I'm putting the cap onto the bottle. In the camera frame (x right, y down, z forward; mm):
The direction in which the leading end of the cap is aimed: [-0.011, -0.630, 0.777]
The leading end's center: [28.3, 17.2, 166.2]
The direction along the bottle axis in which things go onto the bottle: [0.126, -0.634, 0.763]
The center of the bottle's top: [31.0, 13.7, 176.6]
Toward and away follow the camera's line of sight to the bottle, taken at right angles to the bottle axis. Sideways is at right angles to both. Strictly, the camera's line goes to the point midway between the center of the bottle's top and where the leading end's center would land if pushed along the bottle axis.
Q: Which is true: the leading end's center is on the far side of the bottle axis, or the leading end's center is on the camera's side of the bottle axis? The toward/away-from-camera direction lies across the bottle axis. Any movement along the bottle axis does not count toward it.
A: camera's side
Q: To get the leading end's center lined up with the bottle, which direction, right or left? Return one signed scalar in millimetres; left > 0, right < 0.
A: -0.9
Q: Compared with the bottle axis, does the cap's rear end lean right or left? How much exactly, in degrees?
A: right, 8 degrees
